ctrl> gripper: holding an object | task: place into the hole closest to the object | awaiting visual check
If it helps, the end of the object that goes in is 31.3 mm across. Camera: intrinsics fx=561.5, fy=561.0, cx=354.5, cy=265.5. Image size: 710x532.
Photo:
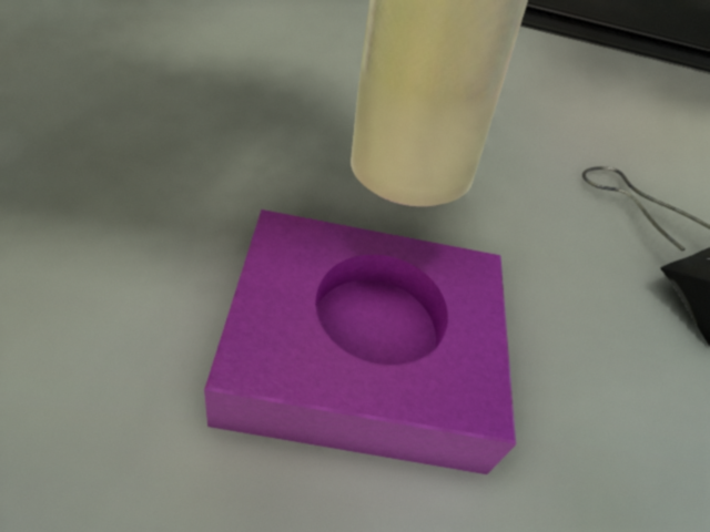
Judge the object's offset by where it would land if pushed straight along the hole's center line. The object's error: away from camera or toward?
Away from the camera.

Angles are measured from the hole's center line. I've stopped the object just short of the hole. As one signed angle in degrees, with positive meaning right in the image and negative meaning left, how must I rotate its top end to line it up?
5°

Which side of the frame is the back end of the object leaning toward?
Left

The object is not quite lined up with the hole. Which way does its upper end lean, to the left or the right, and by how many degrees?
To the left, 5°

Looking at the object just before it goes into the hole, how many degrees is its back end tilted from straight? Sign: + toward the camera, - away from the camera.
-7°
